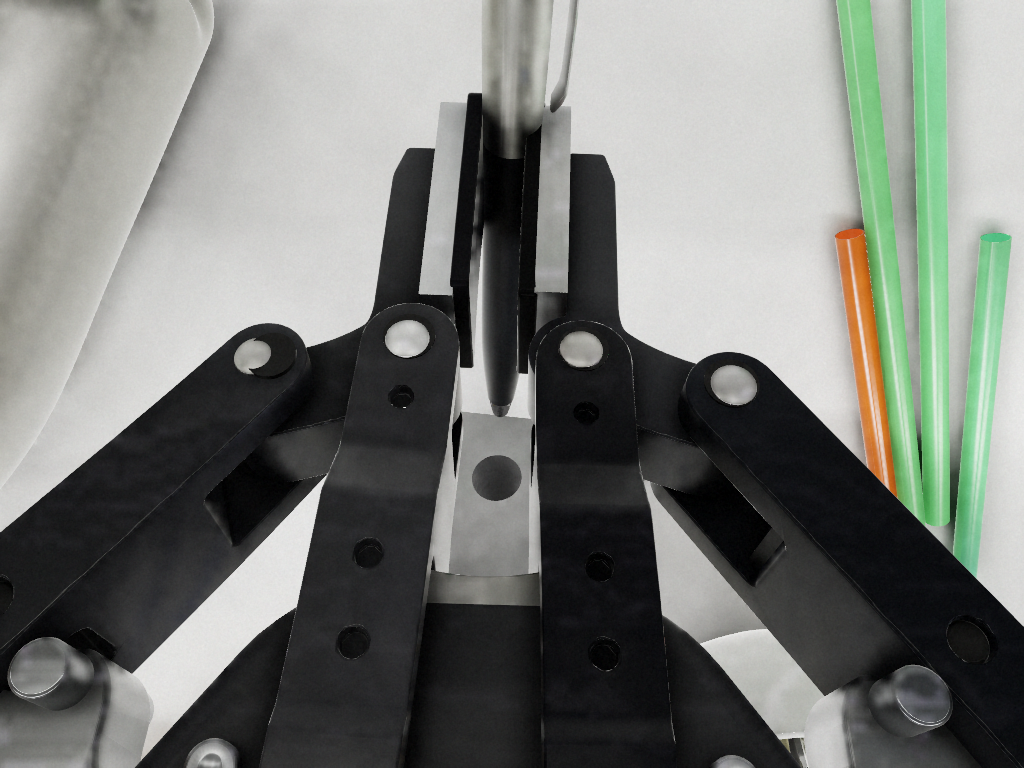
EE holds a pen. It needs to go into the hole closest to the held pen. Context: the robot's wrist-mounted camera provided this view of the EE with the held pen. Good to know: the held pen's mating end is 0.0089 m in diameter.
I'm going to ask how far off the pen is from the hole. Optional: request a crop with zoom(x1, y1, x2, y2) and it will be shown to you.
zoom(390, 340, 610, 560)
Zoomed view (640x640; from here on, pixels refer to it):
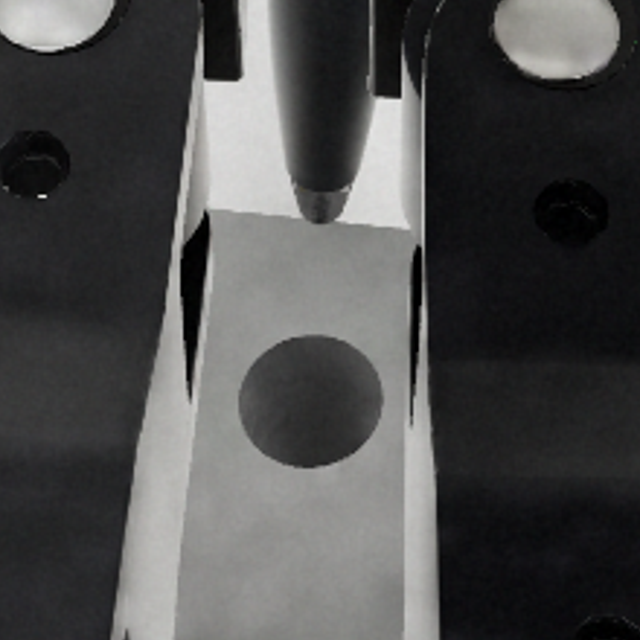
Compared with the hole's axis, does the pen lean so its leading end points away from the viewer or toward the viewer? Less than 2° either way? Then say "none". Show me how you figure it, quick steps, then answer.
If it were straight, the pen would be seen about 29° from end-on
It's seen about 33° from end-on
Its rear end leans 33 - 29 = 4° away from the viewer, so its leading end points toward the viewer
Answer: toward
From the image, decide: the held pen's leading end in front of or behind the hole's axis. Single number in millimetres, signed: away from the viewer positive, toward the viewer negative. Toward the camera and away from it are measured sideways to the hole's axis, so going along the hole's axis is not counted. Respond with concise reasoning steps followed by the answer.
Leading end at (320, 209), hole at (310, 400)
Gap along the axis ≈ 22.0 mm
Pushed straight in, it lands at (342, 332)
Its miss has a component of 60.8 px away from the viewer
Scale that way ≈ 10.63 px/mm
Offset = 60.8 / 10.63 = 5.7 mm
Answer: 5.7
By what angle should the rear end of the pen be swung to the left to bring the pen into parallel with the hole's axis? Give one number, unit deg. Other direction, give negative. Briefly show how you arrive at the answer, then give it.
Leading end at (320, 209)
20 mm back along its center line: (327, 57)
If it were straight, that would be at (297, 75)
The difference has a component of 32.9 px to the right
At about 13.97 px/mm, that's 32.9 / 13.97 = 2.4 mm
Its rear end leans asin(2.4 / 20) = 7° that way, so its leading end points to the left
Answer: 7
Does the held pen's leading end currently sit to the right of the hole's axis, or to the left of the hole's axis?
right
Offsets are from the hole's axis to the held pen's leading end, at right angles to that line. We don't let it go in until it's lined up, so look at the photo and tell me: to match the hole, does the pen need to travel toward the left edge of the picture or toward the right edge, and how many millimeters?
Toward the left edge, 3.8 mm
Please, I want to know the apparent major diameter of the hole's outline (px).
145 px
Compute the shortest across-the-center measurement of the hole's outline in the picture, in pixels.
132 px
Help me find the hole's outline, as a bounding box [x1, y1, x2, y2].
[238, 335, 382, 468]
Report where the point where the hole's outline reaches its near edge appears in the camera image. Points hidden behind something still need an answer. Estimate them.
(322, 466)
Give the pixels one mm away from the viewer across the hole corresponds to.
10.8
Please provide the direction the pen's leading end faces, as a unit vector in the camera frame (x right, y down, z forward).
[-0.03, 0.57, 0.82]
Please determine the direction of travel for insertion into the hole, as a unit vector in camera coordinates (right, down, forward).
[0.07, 0.51, 0.86]
